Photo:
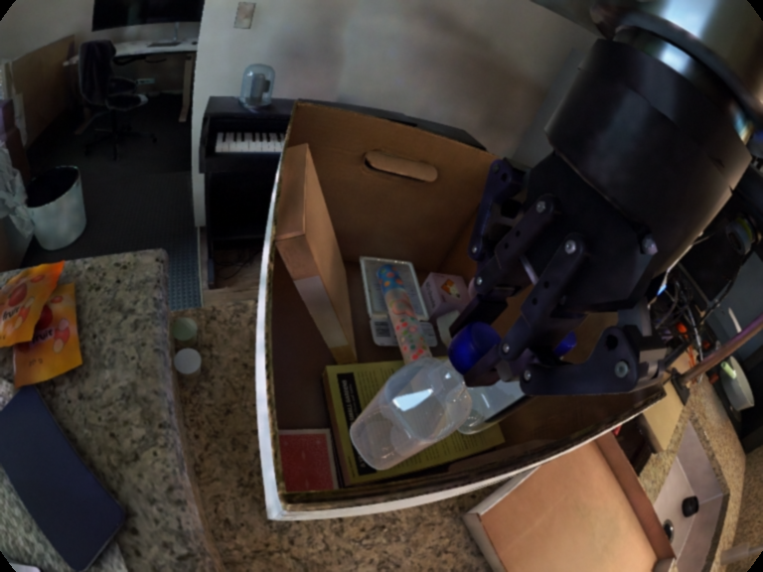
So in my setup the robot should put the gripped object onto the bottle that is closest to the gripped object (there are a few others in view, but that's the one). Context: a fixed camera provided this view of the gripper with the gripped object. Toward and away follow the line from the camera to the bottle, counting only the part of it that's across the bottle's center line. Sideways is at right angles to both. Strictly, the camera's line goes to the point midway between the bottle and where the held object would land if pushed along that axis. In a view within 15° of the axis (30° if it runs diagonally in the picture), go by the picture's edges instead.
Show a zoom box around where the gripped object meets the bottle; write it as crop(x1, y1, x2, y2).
crop(420, 310, 520, 410)
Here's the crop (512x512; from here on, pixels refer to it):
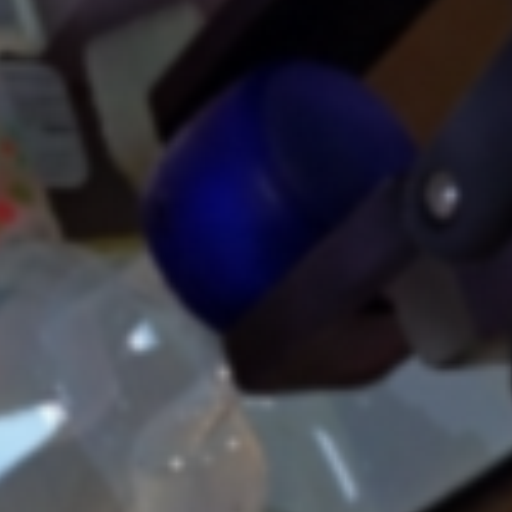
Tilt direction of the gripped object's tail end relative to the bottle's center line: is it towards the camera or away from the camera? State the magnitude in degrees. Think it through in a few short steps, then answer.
Leading end at (233, 249)
20 mm back along its center line: (340, 162)
If it were straight, that would be at (321, 161)
The difference has a component of 14.0 px away from the camera
At about 5.91 px/mm, that's 14.0 / 5.91 = 2.4 mm
Its tail end leans asin(2.4 / 20) = 7° that way, so its leading end points towards the camera
Answer: Away, 7°
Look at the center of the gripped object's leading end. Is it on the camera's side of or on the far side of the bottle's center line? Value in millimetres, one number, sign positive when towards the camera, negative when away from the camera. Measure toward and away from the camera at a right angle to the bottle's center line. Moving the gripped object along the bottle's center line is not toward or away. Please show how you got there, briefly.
Leading end at (233, 249), bottle at (223, 293)
Gap along the axis ≈ 12.0 mm
Pushed straight on, it lands at (185, 295)
Its miss has a component of 29.6 px towards the camera
Scale that way ≈ 5.87 px/mm
Offset = 29.6 / 5.87 = 5.0 mm
Answer: 5.0
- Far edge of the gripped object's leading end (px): (284, 199)
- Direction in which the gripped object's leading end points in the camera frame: [-0.44, 0.63, 0.64]
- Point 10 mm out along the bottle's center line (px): (264, 255)
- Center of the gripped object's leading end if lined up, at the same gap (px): (272, 247)
